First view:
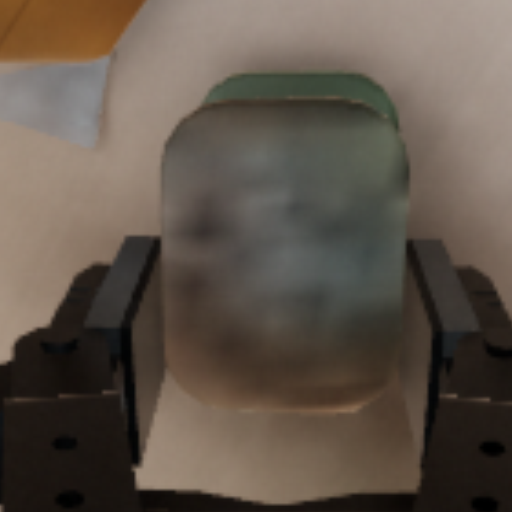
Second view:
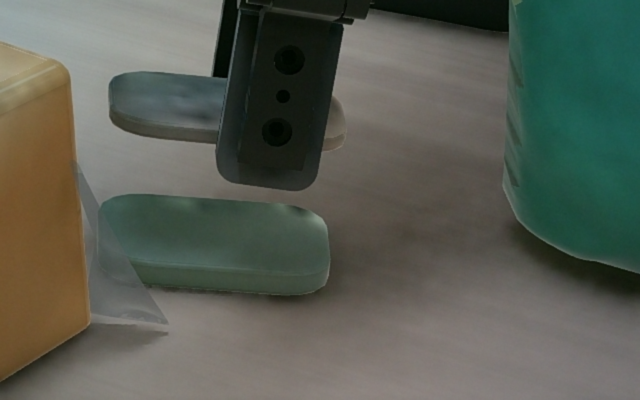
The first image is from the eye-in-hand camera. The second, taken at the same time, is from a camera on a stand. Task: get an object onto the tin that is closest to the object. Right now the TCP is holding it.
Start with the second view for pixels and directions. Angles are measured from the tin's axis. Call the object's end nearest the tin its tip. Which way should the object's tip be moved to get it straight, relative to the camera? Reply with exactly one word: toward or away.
away
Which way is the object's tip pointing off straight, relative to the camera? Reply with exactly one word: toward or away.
toward
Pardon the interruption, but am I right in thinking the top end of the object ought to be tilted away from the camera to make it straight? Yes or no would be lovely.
No
